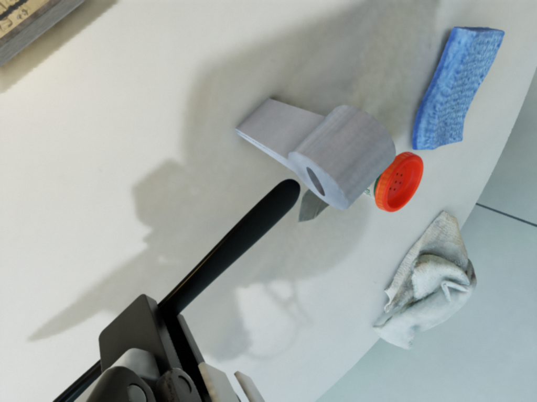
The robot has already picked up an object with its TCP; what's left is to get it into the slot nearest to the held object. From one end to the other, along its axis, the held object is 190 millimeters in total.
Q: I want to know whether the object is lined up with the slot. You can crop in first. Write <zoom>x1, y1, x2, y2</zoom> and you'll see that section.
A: <zoom>170, 120, 340, 290</zoom>
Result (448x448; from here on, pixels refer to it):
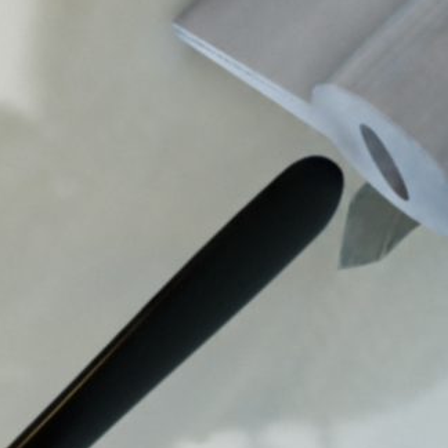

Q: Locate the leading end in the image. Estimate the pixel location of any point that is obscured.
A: [338, 170]

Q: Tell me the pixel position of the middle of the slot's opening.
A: [385, 164]

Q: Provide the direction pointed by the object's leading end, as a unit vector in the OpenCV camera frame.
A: [0.71, -0.67, 0.24]

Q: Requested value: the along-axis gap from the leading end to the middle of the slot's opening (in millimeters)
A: 6

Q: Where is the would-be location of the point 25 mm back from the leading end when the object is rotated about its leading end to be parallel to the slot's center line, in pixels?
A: [243, 265]

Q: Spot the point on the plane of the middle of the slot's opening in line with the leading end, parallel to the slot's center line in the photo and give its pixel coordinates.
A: [360, 148]

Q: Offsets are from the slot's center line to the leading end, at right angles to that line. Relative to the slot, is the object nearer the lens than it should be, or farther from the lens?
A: Farther

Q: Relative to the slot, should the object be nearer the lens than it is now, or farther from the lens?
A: Nearer

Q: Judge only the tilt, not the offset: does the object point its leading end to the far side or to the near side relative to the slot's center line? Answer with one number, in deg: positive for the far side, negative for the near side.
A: 9.1

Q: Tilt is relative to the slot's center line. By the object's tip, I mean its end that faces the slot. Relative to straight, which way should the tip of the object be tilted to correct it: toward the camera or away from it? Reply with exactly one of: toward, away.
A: toward
